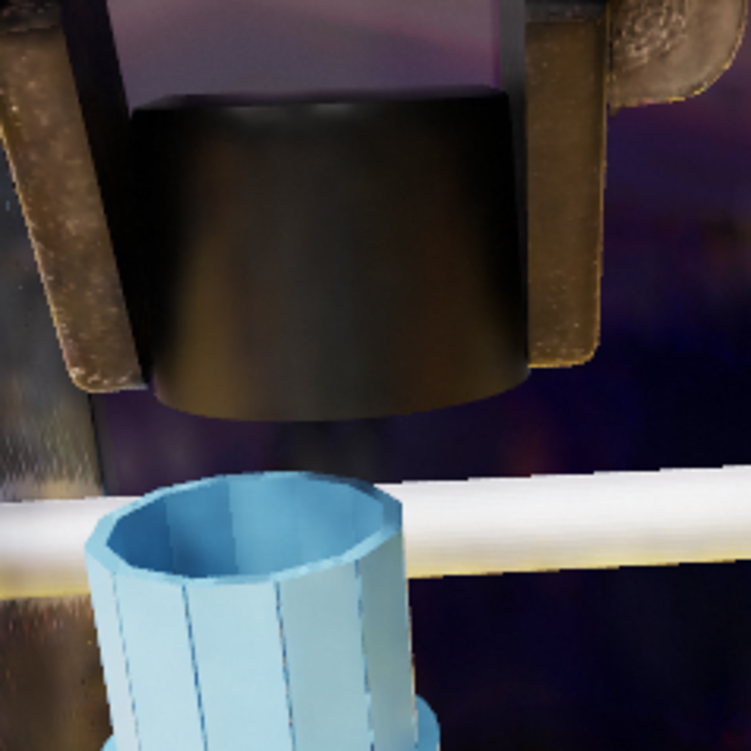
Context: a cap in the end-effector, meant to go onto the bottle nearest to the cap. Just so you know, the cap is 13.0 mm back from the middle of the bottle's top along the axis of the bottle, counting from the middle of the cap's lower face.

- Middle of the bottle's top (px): (247, 522)
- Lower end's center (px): (346, 379)
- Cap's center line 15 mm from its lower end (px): (333, 228)
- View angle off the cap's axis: 79°
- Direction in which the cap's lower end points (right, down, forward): [0.04, 0.95, 0.32]
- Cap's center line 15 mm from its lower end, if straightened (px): (334, 230)
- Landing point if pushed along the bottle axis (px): (356, 499)
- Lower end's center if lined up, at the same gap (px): (233, 398)
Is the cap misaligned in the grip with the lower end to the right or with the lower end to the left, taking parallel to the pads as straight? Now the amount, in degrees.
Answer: 0°
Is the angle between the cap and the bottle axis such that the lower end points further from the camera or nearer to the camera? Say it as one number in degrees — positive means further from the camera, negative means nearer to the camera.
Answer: -4
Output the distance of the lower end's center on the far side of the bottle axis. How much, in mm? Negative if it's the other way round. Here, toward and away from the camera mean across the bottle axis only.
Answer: +3.8
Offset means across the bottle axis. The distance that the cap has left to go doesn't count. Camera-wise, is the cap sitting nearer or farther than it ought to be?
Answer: farther
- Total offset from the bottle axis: 11.9 mm
